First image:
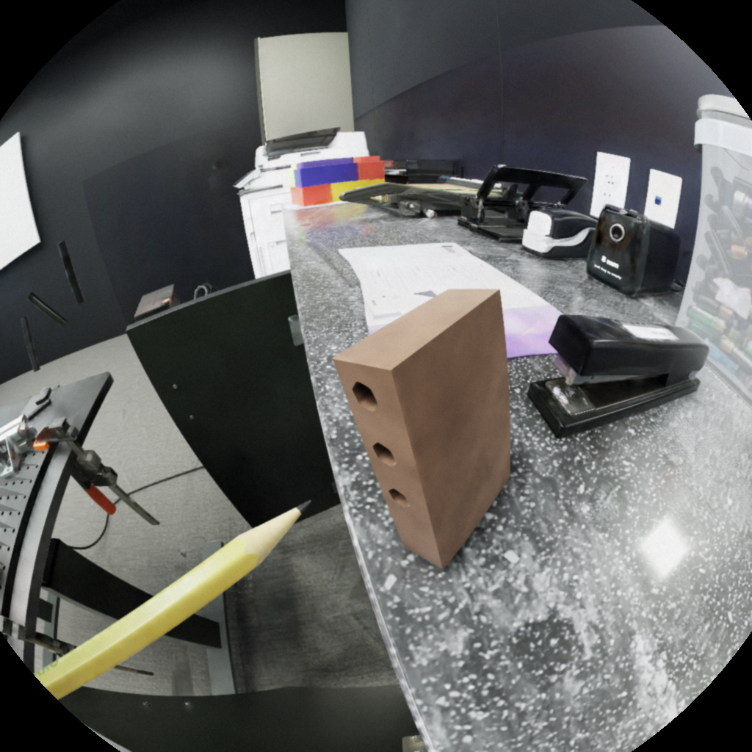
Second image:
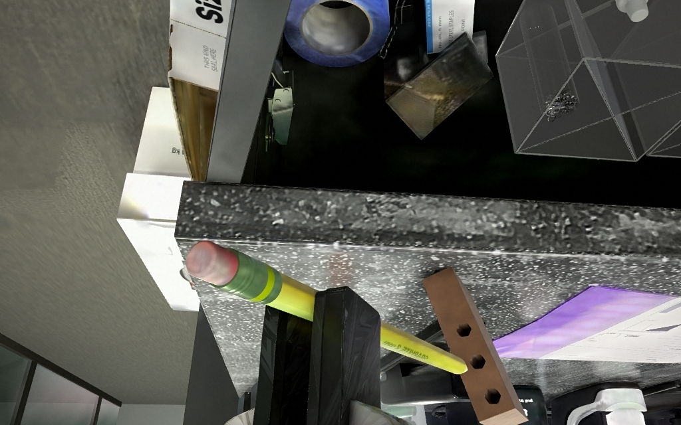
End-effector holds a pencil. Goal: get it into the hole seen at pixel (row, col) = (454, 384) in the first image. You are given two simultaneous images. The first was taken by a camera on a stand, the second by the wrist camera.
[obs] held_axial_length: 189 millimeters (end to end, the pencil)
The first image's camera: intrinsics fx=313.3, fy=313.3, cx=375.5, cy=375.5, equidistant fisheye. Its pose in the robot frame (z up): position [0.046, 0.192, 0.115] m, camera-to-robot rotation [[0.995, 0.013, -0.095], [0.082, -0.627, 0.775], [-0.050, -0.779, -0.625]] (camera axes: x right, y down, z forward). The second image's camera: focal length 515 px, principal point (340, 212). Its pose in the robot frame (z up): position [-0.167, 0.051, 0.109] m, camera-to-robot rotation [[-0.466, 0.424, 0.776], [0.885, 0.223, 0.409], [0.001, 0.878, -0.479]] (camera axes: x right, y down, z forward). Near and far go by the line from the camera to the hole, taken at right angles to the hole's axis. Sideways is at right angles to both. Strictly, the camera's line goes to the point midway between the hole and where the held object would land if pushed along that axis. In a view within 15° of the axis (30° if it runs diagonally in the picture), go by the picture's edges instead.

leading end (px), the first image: (310, 500)
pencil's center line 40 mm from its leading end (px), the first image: (159, 614)
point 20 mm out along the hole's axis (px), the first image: (327, 505)
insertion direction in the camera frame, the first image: [0.67, -0.49, 0.56]
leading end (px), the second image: (467, 369)
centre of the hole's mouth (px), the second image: (477, 361)
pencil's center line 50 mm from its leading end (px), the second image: (436, 356)
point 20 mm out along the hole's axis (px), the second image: (469, 353)
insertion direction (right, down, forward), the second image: [0.42, 0.44, 0.80]
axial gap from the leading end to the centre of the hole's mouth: 24 mm
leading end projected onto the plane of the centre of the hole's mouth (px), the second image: (477, 378)
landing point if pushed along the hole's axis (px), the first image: (386, 435)

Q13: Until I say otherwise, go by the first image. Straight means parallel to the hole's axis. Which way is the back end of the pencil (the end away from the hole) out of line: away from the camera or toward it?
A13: Toward it

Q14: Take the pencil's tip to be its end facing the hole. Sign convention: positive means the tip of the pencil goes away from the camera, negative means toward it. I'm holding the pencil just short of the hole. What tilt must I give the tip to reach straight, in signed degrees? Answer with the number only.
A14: -5.1

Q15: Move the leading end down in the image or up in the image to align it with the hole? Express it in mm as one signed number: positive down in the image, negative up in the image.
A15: +3

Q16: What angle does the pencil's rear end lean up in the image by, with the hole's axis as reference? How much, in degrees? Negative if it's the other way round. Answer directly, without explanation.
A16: +0.1

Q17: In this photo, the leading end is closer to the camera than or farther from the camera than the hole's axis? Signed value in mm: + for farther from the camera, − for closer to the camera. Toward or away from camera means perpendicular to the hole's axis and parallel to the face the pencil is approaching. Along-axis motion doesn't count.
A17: -8

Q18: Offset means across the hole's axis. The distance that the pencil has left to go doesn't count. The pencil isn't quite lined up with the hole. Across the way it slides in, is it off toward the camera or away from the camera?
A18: toward

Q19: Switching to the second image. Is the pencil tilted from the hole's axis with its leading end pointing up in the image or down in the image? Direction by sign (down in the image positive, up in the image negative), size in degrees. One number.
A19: -4.6

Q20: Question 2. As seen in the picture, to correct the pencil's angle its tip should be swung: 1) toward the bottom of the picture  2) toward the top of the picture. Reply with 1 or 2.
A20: 1
